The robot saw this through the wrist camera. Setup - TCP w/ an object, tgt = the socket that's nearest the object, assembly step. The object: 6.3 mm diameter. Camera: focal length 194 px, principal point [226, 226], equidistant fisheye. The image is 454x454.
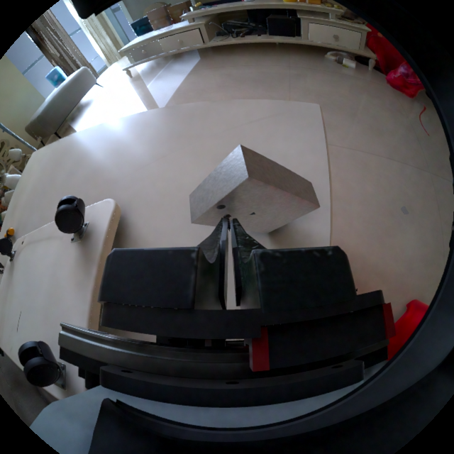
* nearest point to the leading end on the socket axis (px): [221, 211]
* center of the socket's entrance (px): [221, 207]
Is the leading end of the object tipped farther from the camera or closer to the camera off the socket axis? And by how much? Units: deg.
Unclear from this view: probably between 33° closer and 3° closer. A closer look or another angle would help.
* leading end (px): [226, 214]
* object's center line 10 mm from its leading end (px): [228, 227]
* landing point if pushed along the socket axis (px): [226, 210]
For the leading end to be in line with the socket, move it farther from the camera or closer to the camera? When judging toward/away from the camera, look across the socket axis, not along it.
closer
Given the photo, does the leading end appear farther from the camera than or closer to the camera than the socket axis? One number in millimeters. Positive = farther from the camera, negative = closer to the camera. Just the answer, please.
8.0
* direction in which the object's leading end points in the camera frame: [-0.16, -0.98, 0.14]
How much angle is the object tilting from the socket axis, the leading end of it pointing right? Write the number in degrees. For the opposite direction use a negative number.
0
